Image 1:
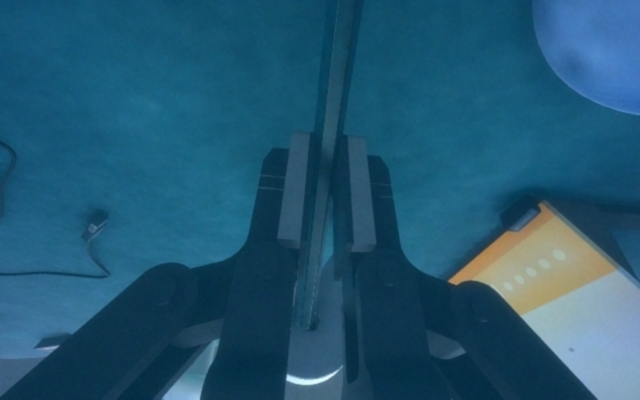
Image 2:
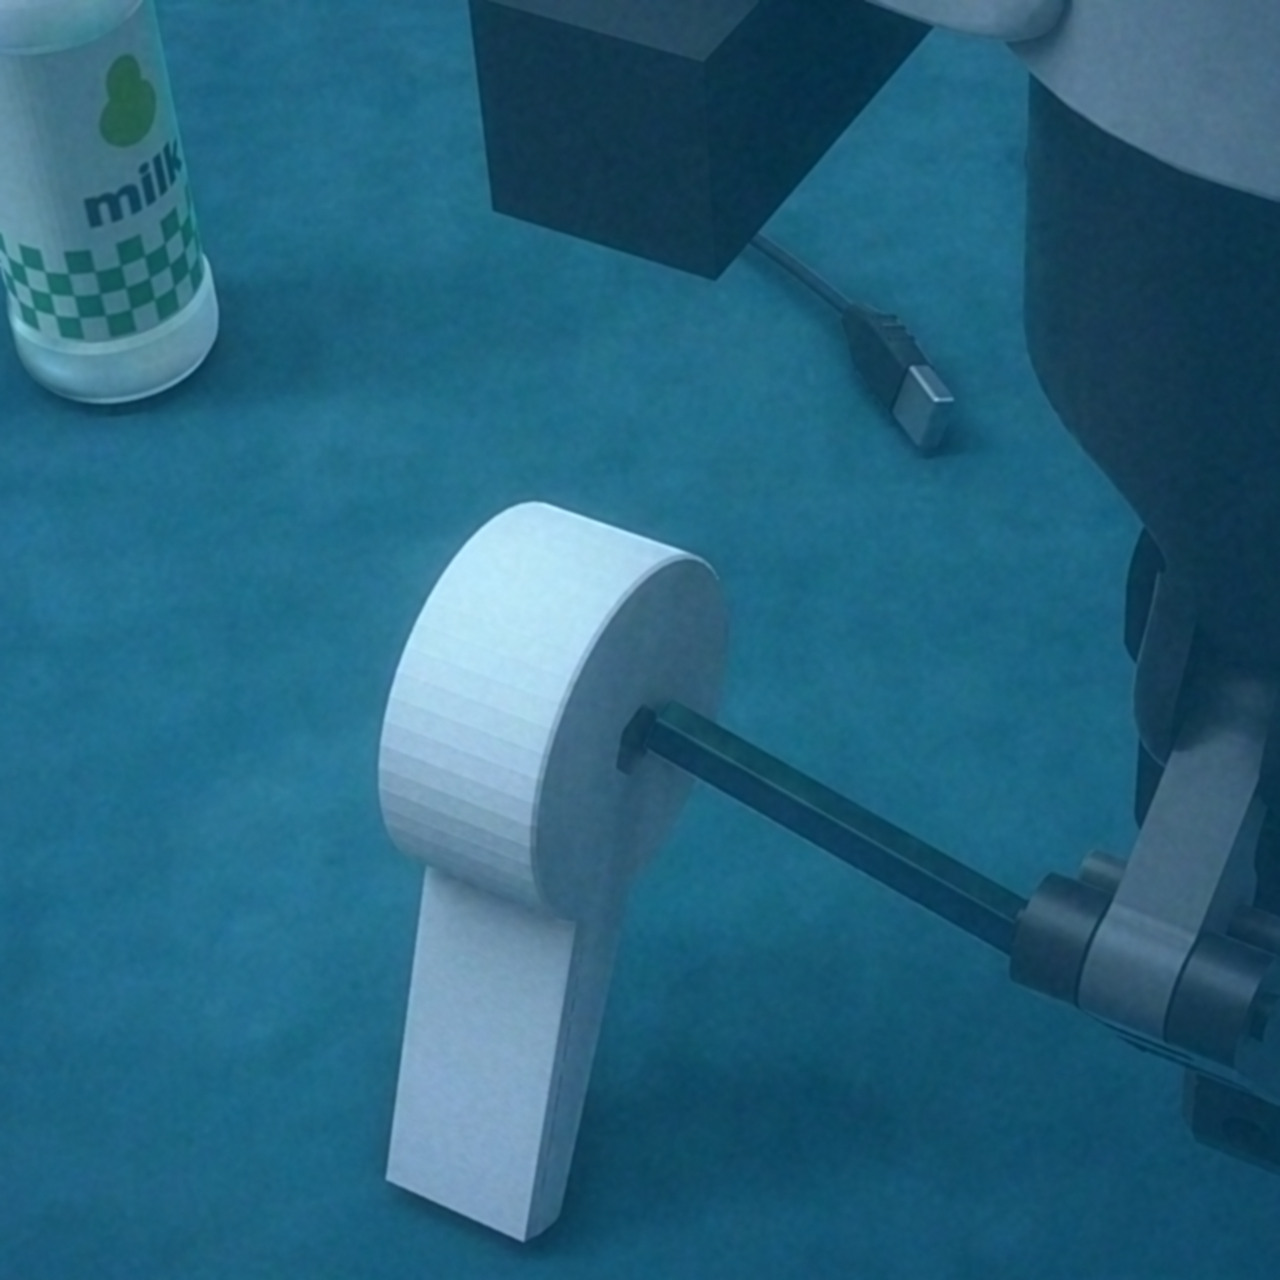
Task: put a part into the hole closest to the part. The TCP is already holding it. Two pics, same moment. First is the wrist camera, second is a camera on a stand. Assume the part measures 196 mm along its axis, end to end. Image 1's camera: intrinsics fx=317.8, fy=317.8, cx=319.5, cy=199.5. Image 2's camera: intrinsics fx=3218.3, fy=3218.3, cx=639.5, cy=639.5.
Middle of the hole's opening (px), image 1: (309, 320)
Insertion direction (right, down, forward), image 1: [-0.09, 0.57, 0.81]
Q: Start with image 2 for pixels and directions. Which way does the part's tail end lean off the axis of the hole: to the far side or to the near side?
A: Far side
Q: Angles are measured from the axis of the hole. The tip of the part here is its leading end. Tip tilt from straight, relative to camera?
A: 12° toward the camera.
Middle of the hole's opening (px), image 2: (636, 740)
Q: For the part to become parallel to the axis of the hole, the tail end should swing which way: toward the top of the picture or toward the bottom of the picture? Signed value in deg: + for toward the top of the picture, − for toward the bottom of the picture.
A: +9
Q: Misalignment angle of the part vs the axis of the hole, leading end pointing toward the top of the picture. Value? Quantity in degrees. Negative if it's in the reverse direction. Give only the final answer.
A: +9
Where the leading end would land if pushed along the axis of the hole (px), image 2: (645, 719)
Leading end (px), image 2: (659, 724)
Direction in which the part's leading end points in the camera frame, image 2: [-0.85, -0.48, 0.21]
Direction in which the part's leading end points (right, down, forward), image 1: [-0.10, 0.76, 0.64]
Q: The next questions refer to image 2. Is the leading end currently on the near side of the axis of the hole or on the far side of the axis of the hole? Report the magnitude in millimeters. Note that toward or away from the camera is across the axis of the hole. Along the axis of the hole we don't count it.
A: 0.4 mm to the far side
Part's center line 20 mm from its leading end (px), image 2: (786, 797)
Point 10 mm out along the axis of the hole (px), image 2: (700, 764)
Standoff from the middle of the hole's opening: 2.2 mm
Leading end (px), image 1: (304, 322)
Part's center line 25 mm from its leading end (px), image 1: (308, 294)
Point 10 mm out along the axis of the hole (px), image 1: (311, 315)
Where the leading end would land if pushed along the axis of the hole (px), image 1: (304, 323)
